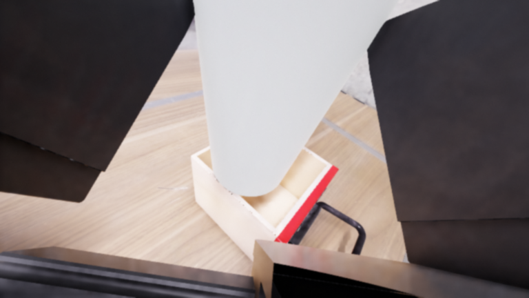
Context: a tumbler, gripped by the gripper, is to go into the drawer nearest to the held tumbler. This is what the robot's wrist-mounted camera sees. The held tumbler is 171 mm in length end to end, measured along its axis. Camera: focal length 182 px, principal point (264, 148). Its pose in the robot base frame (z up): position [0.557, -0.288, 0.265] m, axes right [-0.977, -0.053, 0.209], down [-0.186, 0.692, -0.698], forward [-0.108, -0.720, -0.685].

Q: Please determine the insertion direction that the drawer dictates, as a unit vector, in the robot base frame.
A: [0.00, 0.00, -1.00]
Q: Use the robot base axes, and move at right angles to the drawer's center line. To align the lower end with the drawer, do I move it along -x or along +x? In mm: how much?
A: -x, 18.7 mm
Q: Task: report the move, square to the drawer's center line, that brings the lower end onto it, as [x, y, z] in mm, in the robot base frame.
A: [-18.7, -13.4, 0.0]
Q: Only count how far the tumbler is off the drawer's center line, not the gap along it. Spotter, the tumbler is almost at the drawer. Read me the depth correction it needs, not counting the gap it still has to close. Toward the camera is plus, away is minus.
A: -15.7 mm
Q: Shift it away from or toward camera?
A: Away
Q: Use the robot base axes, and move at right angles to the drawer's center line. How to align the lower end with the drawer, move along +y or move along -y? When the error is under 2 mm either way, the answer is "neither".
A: -y
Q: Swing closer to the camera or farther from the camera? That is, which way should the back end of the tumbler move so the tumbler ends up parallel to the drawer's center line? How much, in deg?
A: Farther, 5.1 degrees
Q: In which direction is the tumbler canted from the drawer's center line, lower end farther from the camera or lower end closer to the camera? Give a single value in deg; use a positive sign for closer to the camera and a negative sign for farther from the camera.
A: -5.1
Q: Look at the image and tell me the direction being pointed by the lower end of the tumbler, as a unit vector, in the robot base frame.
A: [0.00, -0.09, -1.00]
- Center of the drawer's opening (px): (266, 160)
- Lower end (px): (249, 163)
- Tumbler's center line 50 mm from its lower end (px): (257, 128)
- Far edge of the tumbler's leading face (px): (257, 139)
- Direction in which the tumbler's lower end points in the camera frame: [-0.20, 0.63, 0.75]
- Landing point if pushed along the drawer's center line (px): (248, 167)
